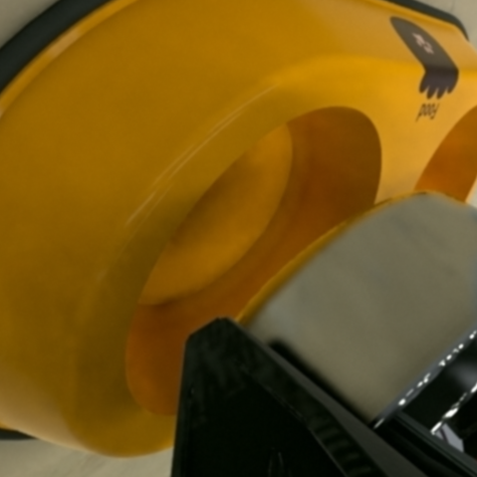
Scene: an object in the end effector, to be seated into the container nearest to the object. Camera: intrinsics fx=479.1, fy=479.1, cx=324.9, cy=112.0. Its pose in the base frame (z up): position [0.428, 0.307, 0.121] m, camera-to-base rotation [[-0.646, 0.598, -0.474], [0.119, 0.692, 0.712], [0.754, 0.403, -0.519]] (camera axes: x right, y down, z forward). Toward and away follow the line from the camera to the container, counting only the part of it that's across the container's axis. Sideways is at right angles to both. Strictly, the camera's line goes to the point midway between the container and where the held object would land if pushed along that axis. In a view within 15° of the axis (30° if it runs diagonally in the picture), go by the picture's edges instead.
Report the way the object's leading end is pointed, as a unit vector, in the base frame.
[-0.23, -0.06, -0.97]
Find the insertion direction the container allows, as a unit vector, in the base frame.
[0.00, 0.00, -1.00]
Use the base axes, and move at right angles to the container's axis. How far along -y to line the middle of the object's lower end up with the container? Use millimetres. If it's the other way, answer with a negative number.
-11
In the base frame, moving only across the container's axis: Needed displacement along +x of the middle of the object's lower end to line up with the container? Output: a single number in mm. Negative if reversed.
-3
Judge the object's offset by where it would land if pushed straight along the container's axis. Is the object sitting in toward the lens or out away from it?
in
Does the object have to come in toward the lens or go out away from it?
out
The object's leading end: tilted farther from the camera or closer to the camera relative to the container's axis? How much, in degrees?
0°
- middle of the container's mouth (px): (282, 259)
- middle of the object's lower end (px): (334, 300)
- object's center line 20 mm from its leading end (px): (373, 352)
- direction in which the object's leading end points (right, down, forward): [-0.59, -0.57, 0.57]
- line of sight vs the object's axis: 72°
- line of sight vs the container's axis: 64°
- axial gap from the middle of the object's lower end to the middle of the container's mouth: 29 mm
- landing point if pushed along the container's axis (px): (272, 251)
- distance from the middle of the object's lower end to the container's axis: 11 mm
